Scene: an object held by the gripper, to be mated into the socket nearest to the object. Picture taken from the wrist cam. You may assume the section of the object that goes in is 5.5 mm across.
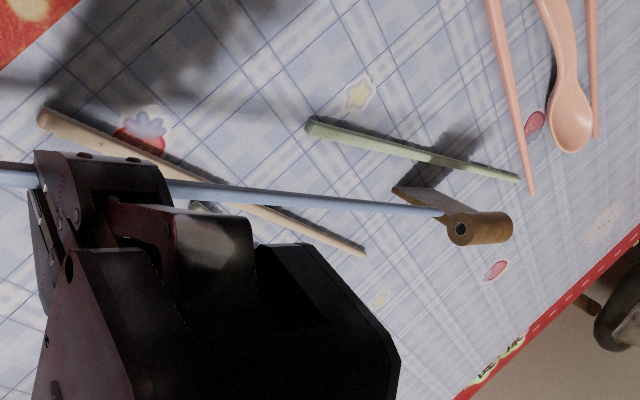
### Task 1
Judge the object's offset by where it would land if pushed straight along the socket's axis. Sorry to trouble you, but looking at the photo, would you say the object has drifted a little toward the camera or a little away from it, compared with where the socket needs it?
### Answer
toward

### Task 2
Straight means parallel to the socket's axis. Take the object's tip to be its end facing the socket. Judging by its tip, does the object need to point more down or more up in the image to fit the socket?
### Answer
up

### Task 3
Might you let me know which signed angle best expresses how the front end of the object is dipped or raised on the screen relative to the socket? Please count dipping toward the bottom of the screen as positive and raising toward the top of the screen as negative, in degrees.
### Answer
+4°

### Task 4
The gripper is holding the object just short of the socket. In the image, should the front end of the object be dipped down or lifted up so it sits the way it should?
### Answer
up

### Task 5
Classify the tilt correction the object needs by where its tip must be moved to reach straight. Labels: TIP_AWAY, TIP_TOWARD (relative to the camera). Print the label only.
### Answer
TIP_AWAY

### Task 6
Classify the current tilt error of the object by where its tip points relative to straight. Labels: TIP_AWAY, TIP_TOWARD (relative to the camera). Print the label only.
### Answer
TIP_TOWARD

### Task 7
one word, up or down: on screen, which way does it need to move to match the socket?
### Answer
down

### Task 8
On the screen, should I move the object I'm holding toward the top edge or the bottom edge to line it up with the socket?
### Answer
bottom

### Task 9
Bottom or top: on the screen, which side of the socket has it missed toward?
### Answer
top
